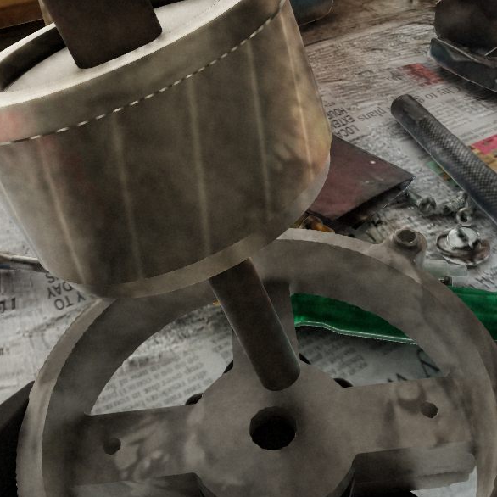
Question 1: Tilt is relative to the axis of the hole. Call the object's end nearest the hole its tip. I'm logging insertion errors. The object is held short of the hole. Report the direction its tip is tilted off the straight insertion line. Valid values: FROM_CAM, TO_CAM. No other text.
TO_CAM

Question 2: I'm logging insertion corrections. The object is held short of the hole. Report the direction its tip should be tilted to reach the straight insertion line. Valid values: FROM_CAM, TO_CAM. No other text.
FROM_CAM

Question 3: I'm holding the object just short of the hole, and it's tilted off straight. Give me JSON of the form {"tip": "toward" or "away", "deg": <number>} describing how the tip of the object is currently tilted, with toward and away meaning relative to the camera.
{"tip": "toward", "deg": 5.7}

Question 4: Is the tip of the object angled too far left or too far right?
Too far right

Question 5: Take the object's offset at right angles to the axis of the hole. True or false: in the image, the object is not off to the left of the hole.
True

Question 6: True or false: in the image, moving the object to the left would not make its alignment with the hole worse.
True

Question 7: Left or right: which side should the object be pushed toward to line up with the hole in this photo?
left

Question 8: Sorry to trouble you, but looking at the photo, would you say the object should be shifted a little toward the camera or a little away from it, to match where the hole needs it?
toward
